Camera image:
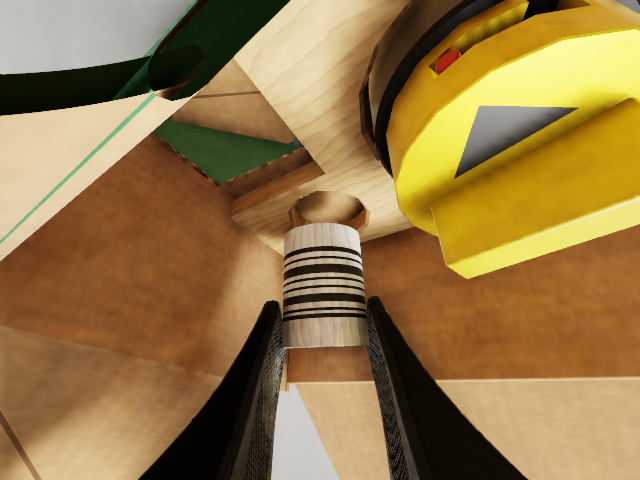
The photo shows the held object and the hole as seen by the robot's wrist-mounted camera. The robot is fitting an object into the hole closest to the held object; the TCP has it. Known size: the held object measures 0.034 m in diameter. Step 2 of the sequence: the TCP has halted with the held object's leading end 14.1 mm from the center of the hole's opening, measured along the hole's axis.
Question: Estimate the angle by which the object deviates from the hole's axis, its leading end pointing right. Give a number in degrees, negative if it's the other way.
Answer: -4
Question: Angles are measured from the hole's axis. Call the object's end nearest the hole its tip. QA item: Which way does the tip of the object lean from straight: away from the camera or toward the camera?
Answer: The tip leans 13° toward the camera.
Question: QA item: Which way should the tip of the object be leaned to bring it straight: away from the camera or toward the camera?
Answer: The tip should be leaned 13° away from the camera.
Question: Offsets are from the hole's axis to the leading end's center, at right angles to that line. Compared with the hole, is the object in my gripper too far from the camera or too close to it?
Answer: It's too close to the camera.
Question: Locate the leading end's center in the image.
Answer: x=321, y=238
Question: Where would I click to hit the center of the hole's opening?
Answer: x=329, y=219
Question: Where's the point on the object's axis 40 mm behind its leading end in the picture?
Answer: x=325, y=330
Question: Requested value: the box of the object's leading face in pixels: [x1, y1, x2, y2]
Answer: [283, 222, 359, 250]
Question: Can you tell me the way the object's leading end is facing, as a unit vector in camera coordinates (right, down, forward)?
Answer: [-0.04, -0.93, 0.37]
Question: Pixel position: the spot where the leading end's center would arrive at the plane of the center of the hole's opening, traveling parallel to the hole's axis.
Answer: x=322, y=214
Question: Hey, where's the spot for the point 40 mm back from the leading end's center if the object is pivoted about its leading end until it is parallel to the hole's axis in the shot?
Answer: x=318, y=326
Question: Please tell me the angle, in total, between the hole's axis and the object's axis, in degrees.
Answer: 13 deg
